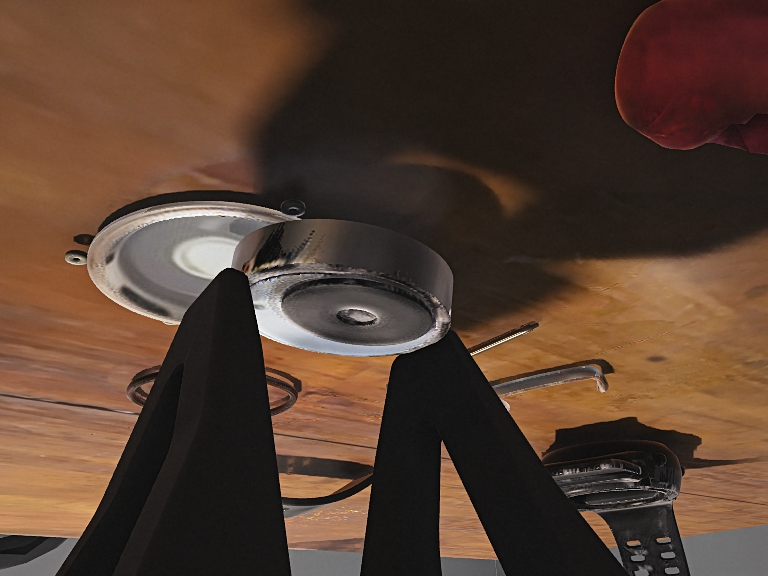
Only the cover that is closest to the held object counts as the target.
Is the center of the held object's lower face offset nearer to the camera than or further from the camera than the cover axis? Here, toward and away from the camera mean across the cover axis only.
nearer
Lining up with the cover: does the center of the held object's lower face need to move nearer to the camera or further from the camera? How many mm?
further, 5.7 mm
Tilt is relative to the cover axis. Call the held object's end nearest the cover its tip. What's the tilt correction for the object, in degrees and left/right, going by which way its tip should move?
8° left
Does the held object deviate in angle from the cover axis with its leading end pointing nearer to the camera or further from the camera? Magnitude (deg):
0°
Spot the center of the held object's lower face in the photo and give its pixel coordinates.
(343,274)
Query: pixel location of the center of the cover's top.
(219,266)
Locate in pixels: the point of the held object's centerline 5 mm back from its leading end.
(339,303)
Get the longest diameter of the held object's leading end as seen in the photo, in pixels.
221 px
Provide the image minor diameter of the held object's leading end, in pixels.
96 px
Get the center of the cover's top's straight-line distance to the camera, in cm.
13.9 cm
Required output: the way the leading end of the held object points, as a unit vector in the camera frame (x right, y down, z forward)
[0.09, -0.90, 0.43]
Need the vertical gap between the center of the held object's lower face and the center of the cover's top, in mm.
3.9 mm
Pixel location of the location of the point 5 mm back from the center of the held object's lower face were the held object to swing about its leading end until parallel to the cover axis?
(344,303)
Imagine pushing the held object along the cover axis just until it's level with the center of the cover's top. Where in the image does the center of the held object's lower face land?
(342,252)
